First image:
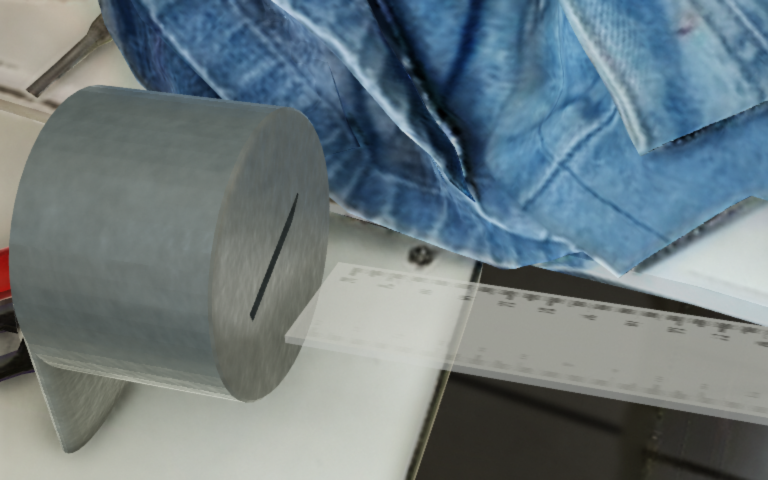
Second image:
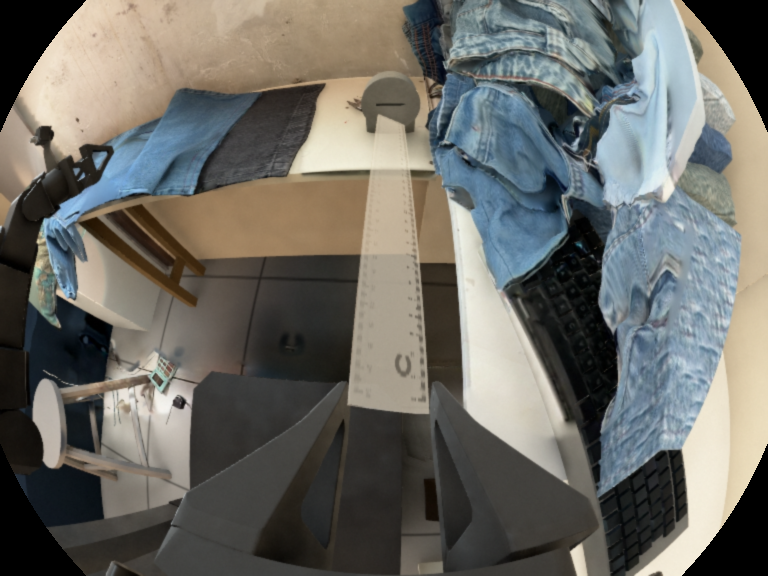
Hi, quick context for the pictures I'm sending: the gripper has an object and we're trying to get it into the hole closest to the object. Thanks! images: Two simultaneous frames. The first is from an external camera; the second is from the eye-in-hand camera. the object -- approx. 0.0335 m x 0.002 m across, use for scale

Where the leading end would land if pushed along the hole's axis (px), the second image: [391, 118]
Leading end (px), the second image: [391, 120]
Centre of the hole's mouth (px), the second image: [390, 104]
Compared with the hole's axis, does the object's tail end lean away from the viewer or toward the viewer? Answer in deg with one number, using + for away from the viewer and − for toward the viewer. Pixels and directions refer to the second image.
-1
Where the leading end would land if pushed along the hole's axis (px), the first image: [294, 298]
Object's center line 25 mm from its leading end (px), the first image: [410, 316]
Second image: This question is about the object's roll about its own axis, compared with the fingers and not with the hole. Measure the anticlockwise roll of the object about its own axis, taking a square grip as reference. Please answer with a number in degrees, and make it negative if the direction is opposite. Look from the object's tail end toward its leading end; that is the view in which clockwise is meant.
-26
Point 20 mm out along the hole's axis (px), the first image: [356, 267]
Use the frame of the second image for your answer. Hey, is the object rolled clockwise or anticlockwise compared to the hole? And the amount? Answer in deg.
25° clockwise
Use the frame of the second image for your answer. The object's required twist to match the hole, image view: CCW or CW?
CCW
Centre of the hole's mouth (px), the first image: [275, 255]
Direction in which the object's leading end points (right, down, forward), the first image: [-0.94, -0.13, 0.33]
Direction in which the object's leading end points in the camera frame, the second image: [0.02, -0.78, 0.62]
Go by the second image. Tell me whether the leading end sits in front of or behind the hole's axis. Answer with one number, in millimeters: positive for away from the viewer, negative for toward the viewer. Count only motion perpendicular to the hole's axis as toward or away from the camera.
19
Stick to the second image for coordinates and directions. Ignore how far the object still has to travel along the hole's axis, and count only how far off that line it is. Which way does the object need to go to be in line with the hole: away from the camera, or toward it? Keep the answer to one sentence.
It needs to go toward the camera.
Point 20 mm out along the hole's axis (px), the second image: [390, 109]
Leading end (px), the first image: [312, 300]
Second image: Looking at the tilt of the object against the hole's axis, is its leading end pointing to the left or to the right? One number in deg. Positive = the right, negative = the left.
0
